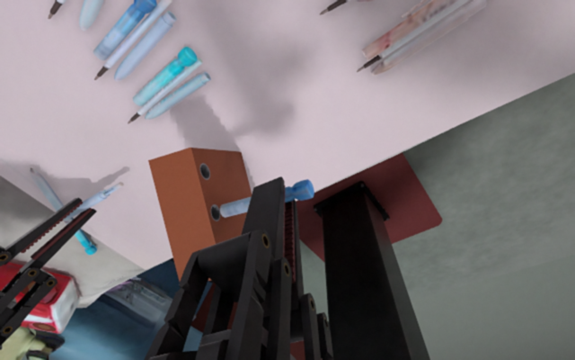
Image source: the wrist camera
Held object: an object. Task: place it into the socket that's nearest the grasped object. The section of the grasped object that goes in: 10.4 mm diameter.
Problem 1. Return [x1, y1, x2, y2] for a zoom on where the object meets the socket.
[190, 160, 290, 260]
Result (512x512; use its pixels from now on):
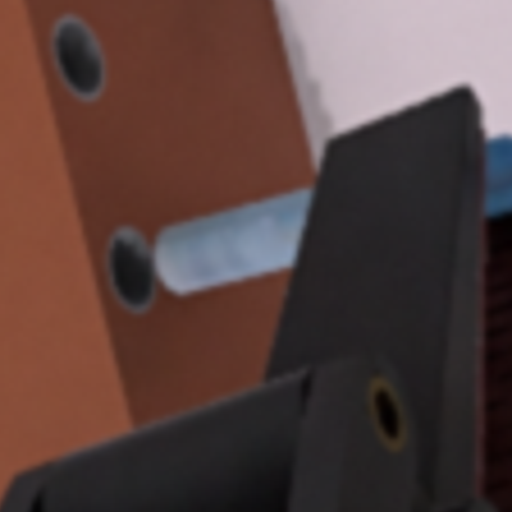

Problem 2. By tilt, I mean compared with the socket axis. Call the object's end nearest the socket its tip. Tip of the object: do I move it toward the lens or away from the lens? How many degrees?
Toward the lens, 7.8°

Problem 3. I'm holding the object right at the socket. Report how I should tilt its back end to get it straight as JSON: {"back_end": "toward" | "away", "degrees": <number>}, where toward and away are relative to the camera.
{"back_end": "away", "degrees": 7.8}

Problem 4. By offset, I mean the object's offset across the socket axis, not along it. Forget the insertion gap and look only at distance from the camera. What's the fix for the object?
Move it toward the camera.

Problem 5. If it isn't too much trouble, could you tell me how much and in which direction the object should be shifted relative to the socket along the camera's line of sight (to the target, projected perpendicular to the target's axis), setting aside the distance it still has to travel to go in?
2 mm toward the camera
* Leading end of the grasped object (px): (176, 259)
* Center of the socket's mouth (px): (132, 269)
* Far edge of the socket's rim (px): (152, 264)
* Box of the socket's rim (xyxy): [110, 232, 153, 306]
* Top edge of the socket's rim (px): (124, 231)
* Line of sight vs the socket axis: 58.9°
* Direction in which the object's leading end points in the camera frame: [-0.89, 0.25, 0.37]
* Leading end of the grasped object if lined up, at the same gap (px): (168, 261)
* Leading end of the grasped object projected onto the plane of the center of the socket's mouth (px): (141, 268)
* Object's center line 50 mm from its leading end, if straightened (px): (474, 190)
